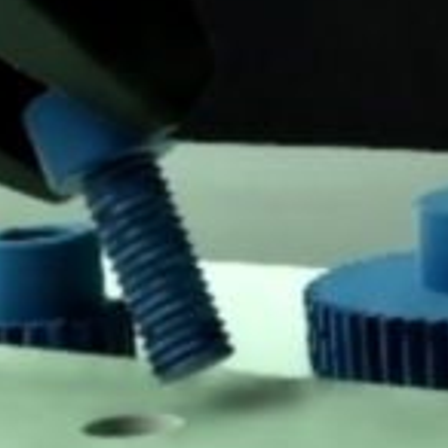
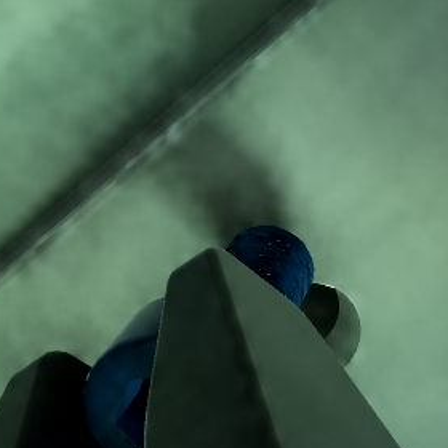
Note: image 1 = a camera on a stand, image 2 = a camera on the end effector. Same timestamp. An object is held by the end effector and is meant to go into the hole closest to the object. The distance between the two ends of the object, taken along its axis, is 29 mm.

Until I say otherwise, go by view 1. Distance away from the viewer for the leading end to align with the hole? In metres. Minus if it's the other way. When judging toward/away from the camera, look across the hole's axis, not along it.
-0.005
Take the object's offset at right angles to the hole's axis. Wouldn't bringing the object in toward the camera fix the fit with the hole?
Yes
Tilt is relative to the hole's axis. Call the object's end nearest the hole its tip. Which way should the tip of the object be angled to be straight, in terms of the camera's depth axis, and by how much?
Away from the camera, 19°
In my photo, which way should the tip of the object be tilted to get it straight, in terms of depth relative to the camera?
Away from the camera
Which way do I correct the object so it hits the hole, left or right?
left
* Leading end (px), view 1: (197,368)
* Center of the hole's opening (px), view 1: (132,424)
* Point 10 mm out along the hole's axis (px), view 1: (122,317)
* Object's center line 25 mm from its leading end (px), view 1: (96,124)
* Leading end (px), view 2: (270,265)
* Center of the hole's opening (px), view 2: (311,331)
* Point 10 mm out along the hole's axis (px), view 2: (325,352)
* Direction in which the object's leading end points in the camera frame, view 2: [0.30, -0.36, 0.88]
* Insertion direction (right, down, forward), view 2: [-0.03, -0.11, 0.99]
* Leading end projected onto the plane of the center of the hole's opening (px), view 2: (266,260)
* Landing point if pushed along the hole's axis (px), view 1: (200,407)
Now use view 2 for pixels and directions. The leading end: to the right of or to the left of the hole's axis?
Left
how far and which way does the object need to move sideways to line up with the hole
4 mm right
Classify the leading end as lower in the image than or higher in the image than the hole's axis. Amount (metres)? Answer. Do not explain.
Higher, 0.007 m
